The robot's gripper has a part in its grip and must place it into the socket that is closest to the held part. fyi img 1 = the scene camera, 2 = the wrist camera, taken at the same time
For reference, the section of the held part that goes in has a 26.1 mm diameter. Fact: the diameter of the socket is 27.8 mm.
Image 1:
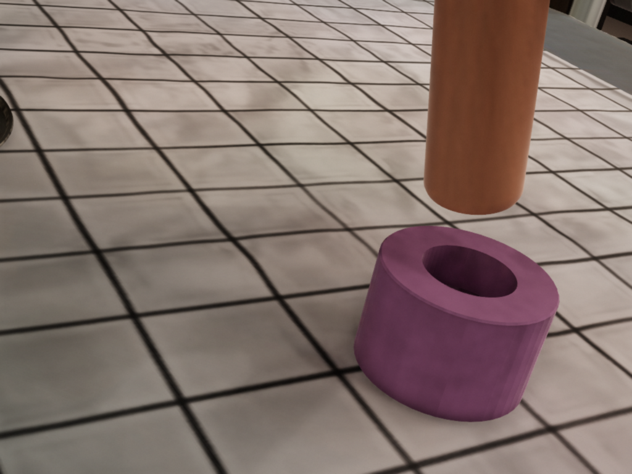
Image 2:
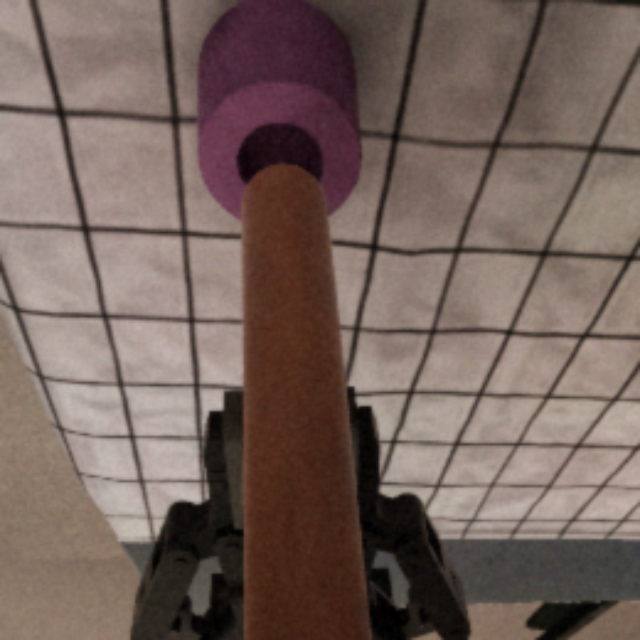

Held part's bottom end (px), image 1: [472, 190]
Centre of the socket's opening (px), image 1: [469, 270]
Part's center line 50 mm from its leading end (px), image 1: [491, 8]
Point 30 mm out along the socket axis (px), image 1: [501, 175]
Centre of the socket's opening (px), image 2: [280, 164]
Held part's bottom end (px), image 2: [284, 207]
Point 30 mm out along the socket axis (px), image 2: [283, 242]
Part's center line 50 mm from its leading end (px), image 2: [289, 312]
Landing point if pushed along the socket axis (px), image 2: [281, 139]
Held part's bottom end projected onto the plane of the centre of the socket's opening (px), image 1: [445, 273]

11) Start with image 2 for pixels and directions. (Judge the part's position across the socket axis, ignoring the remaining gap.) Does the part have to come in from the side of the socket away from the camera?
No

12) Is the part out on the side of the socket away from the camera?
No

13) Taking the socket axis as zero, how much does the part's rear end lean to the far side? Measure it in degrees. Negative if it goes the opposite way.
-15

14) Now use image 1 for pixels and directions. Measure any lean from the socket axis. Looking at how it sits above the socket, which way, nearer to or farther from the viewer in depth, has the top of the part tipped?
Toward the viewer

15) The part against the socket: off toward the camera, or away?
toward the camera

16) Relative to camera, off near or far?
Near
